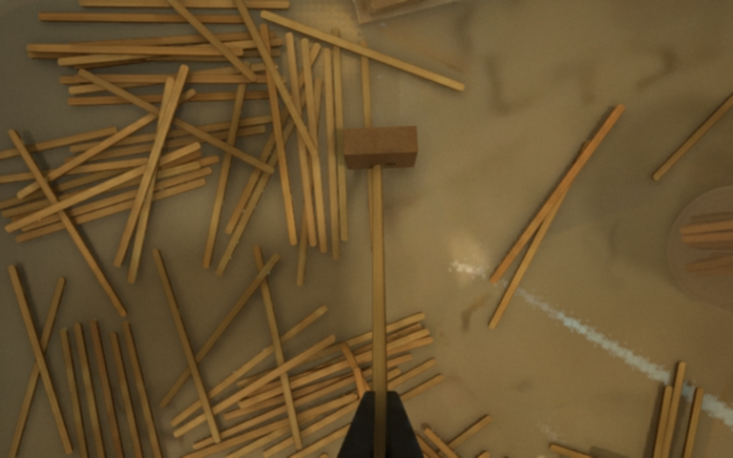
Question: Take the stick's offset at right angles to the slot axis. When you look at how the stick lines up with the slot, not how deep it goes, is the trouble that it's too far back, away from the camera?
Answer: No

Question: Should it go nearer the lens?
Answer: No

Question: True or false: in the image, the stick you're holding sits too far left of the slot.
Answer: True

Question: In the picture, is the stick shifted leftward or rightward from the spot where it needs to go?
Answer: It's shifted leftward.

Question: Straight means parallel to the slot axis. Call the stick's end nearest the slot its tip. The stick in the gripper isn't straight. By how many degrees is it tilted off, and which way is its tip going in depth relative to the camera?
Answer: 25°, tip away from the camera

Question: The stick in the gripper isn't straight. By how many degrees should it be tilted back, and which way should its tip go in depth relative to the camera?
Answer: 25°, tip toward the camera
